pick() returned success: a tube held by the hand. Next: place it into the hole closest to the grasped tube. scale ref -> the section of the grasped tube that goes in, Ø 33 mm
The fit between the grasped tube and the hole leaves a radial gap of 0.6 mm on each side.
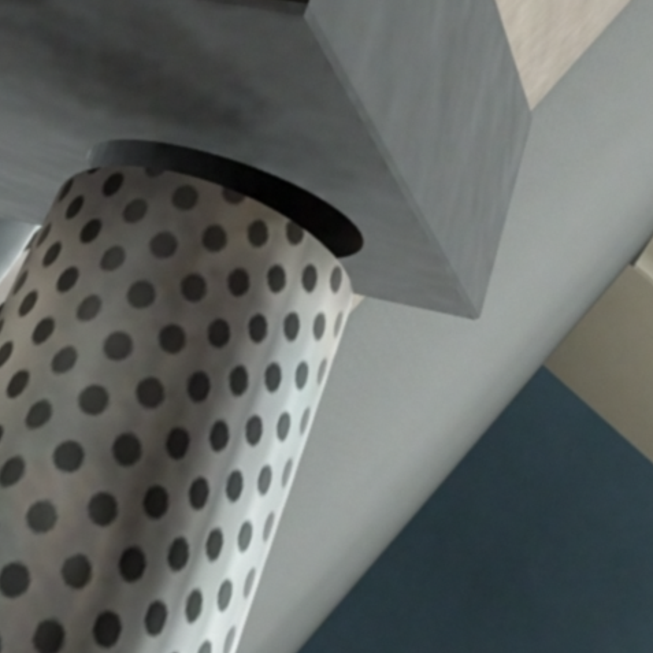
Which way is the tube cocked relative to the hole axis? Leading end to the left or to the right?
right
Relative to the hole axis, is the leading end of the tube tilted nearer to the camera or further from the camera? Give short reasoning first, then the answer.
If it were straight, the tube would be seen about 76° from end-on
It's seen about 66° from end-on
Its tail end leans 76 - 66 = 10° nearer to the camera, so its leading end points further from the camera
Final answer: further
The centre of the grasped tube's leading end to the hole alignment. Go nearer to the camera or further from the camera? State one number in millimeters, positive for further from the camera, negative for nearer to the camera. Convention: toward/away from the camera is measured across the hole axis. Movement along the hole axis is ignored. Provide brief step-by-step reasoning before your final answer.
Leading end at [204, 254], hole at [225, 203]
Gap along the axis ≈ 10.3 mm
Pushed straight in, it lands at [235, 165]
Its miss has a component of 38.4 px nearer to the camera
Scale that way ≈ 2.52 px/mm
Offset = 38.4 / 2.52 = 15.2 mm
Final answer: 15.2
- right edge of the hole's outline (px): [361, 249]
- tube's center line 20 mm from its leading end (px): [130, 430]
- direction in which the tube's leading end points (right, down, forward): [0.27, -0.77, 0.58]
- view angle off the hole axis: 74°
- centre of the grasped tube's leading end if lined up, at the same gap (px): [196, 284]
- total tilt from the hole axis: 11°
